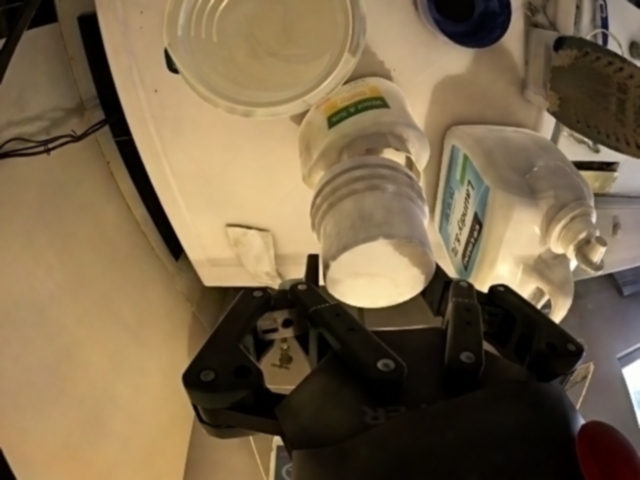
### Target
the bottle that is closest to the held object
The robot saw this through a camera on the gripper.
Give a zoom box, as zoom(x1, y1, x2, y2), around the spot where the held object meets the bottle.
zoom(250, 80, 450, 280)
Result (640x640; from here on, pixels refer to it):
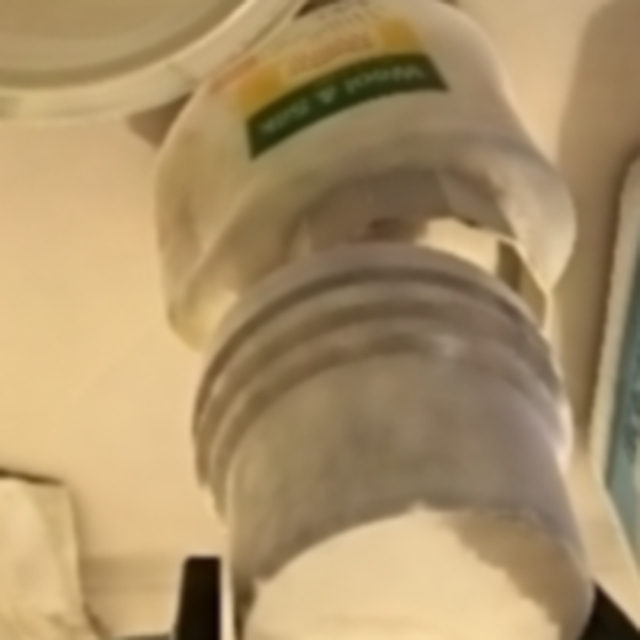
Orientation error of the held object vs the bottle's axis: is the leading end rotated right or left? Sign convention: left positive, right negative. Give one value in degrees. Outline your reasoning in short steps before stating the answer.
Leading end at x=375, y=396
50 mm back along its center line: x=408, y=575
If it were straight, that would be at x=406, y=575
The difference has a component of 1.5 px right
At about 5.93 px/mm, that's 1.5 / 5.93 = 0.3 mm
Its tail end leans asin(0.3 / 50) = 0° that way
Answer: 0
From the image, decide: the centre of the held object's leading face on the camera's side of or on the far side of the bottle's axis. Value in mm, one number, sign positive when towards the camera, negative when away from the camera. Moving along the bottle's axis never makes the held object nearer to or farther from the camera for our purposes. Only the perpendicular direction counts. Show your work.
Leading end at x=375, y=396, bottle at x=420, y=338
Gap along the axis ≈ 26.2 mm
Pushed straight on, it lands at x=362, y=328
Its miss has a component of 22.5 px towards the camera
Scale that way ≈ 3.57 px/mm
Offset = 22.5 / 3.57 = 6.3 mm
Answer: 6.3
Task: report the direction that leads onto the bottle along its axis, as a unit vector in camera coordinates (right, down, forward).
[0.02, -0.69, 0.72]
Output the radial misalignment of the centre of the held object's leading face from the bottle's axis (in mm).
14.1
